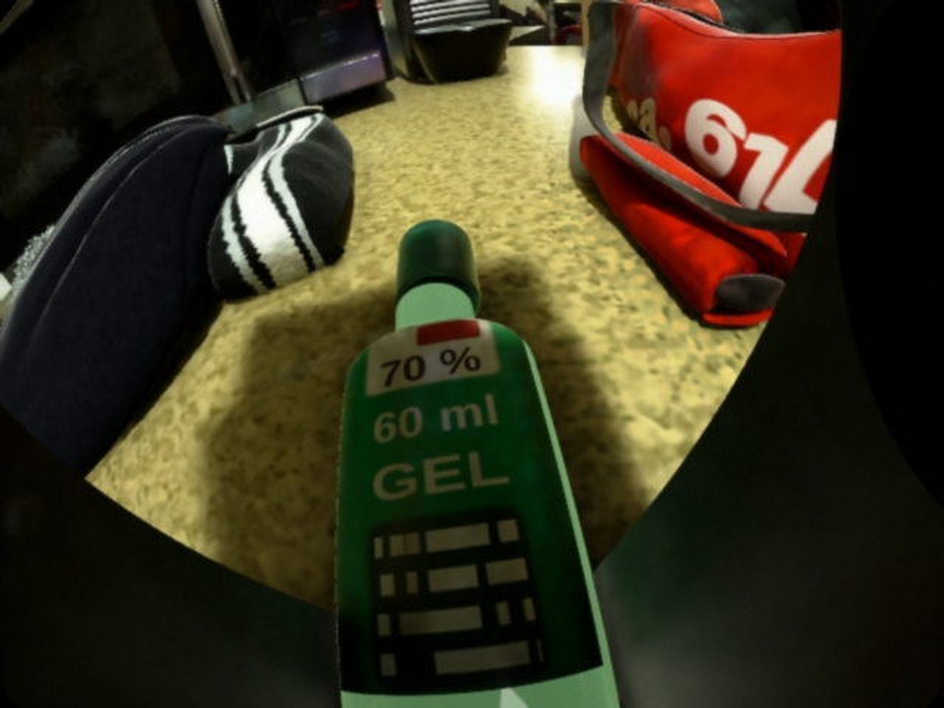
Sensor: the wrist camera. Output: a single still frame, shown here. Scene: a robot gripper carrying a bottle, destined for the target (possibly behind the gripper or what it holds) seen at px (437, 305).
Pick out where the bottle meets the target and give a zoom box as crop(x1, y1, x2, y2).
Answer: crop(140, 60, 650, 570)
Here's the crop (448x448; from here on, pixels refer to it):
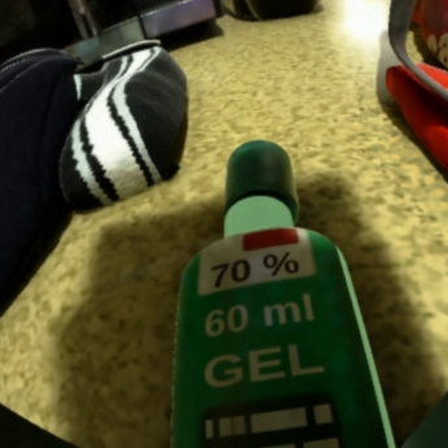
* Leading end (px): (258, 223)
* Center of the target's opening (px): (261, 215)
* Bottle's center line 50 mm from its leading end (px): (275, 398)
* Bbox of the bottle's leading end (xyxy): [224, 196, 292, 247]
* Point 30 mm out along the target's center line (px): (266, 303)
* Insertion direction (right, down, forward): [-0.09, -0.77, 0.63]
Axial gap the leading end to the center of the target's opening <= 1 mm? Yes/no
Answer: No
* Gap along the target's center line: 5 mm
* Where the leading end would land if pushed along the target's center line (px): (258, 211)
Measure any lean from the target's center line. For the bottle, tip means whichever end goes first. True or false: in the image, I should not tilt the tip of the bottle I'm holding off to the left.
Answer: True
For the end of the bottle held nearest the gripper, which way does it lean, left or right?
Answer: right
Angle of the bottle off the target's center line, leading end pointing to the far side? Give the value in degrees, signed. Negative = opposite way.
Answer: 3
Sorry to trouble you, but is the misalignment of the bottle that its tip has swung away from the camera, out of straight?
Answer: Yes
